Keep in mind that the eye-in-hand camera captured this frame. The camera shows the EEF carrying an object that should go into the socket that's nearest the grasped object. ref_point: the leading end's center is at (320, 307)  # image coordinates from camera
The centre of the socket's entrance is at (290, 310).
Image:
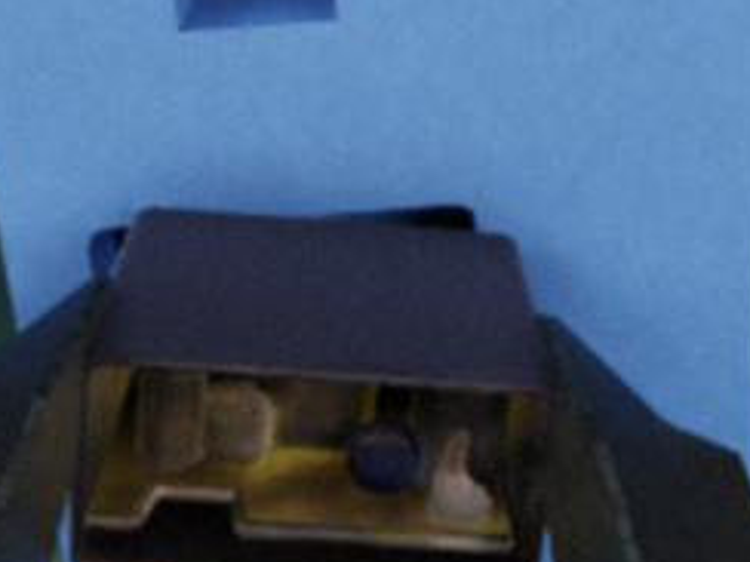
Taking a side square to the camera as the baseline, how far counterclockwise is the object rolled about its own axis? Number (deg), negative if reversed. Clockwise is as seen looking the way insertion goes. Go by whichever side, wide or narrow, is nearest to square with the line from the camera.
-2
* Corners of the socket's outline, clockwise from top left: (84, 230), (476, 203), (486, 386), (115, 410)
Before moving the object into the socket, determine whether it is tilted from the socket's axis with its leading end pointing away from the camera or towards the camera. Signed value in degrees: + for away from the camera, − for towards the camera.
+4
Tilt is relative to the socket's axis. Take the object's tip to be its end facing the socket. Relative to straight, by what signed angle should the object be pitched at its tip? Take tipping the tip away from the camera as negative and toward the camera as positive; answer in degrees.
+4°
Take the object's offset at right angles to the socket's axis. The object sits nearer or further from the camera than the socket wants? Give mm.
Nearer, 2 mm.
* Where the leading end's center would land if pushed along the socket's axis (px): (321, 297)
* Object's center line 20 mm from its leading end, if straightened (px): (312, 394)
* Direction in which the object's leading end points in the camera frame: [-0.02, -0.29, 0.96]
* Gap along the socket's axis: 3 mm
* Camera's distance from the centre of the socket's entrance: 17.8 cm
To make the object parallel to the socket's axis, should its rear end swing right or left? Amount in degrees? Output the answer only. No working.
1° left
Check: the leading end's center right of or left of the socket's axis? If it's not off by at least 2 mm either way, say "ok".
Right
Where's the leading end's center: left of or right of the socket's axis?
Right
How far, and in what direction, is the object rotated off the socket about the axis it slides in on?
10 degrees clockwise
